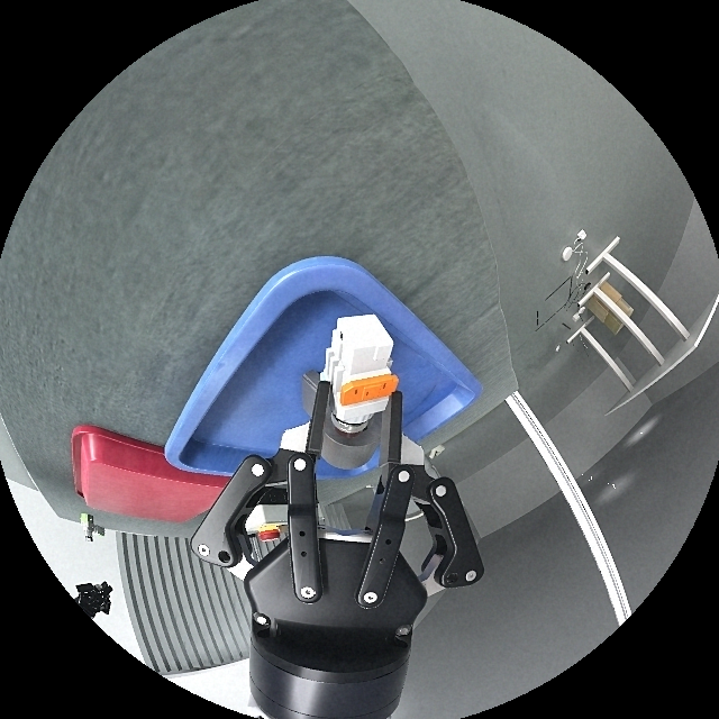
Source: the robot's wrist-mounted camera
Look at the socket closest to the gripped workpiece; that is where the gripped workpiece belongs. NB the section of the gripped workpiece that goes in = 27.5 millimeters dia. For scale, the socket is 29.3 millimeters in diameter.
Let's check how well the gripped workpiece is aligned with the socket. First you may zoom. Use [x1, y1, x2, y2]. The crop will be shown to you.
[250, 290, 450, 490]
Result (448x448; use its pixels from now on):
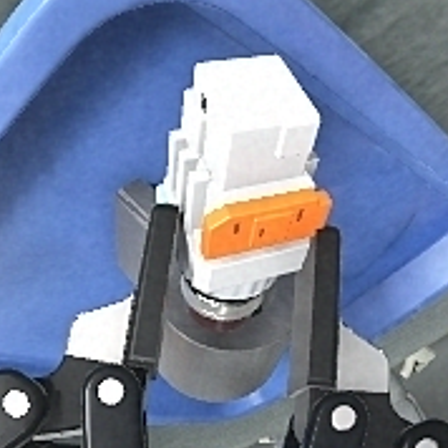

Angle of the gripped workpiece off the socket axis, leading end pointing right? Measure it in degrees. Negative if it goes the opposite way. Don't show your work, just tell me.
1

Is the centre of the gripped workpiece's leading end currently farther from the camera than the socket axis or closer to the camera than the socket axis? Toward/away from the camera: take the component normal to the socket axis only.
closer

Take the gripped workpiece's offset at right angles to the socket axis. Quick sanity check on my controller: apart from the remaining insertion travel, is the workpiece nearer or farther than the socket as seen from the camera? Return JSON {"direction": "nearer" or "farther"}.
{"direction": "nearer"}

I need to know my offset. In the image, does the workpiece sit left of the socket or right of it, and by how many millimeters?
Left of it, 2 mm

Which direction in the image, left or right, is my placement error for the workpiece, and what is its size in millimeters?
Left, 2 mm

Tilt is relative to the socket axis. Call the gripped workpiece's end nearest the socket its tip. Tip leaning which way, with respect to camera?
Toward the camera.

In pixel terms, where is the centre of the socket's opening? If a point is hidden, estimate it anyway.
(230, 278)

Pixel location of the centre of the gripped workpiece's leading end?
(219, 302)

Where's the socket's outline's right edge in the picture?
(276, 289)

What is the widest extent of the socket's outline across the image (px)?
93 px

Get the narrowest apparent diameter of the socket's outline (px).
78 px

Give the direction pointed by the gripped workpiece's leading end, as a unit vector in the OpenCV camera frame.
[-0.13, 0.71, 0.69]

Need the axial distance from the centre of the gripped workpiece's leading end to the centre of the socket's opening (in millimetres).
2 mm

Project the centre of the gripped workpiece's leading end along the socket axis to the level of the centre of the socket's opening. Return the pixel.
(218, 305)

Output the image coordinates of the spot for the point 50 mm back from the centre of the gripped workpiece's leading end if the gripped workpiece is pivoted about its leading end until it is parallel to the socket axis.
(244, 199)

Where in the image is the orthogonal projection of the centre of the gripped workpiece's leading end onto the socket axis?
(231, 276)
